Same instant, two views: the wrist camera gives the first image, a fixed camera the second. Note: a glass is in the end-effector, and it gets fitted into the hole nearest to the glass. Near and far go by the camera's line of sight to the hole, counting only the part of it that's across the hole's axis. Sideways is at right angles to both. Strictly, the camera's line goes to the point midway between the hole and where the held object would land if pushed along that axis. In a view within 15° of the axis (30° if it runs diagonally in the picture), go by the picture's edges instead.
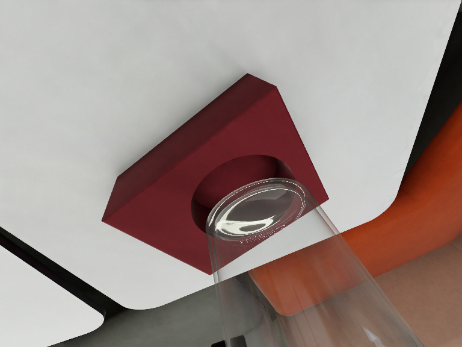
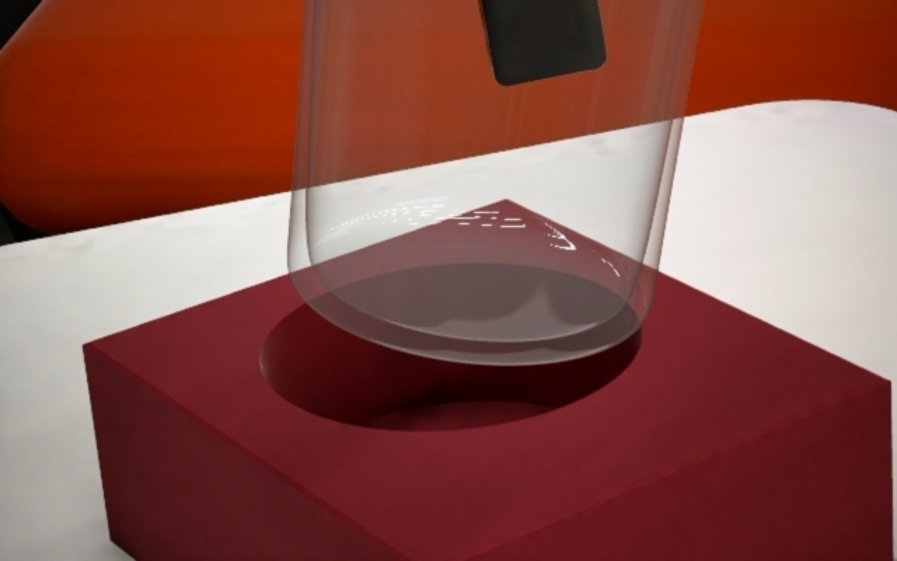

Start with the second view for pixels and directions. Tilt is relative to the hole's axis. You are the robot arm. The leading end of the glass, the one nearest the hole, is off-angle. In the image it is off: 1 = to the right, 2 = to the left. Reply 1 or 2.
2
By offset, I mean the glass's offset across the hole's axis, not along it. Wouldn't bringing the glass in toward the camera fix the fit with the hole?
Yes
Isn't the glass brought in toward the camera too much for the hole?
No
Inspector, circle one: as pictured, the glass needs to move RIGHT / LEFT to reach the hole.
Left
